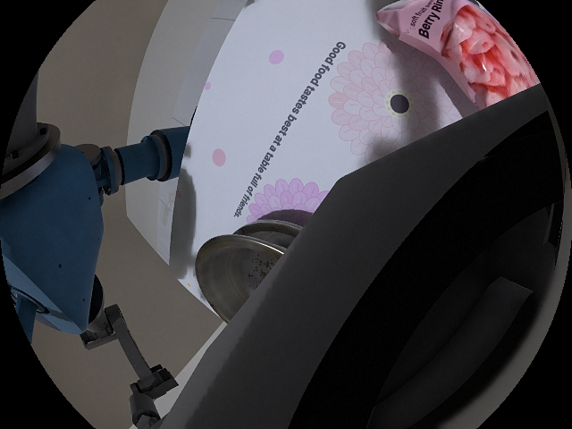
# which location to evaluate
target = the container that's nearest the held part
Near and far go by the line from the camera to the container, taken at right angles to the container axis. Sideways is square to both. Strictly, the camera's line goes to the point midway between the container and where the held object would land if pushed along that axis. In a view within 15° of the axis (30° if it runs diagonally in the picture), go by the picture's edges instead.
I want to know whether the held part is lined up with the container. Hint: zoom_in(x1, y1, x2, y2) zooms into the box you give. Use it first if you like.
zoom_in(190, 170, 410, 390)
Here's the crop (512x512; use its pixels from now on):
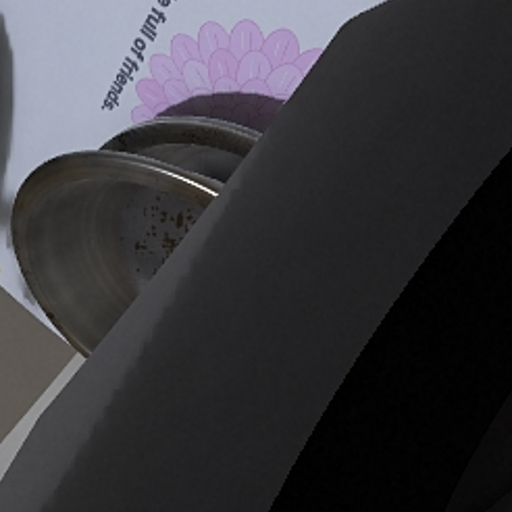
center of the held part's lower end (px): (203, 258)
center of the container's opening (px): (210, 270)
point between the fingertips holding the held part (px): (248, 215)
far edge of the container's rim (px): (168, 331)
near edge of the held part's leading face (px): (240, 198)
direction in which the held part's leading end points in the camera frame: [0.38, -0.38, 0.85]
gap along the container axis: 1.3 mm
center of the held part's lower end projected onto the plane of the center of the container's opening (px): (204, 256)
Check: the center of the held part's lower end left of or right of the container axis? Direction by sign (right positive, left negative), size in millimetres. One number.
-7.0
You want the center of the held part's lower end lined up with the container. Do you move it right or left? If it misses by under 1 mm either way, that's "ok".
right
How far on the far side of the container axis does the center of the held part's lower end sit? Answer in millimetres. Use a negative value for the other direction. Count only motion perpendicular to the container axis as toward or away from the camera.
-7.5
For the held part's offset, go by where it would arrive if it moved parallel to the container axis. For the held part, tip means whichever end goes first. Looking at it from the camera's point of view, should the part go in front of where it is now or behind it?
behind
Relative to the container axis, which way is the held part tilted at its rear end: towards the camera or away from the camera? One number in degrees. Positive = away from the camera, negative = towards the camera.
0
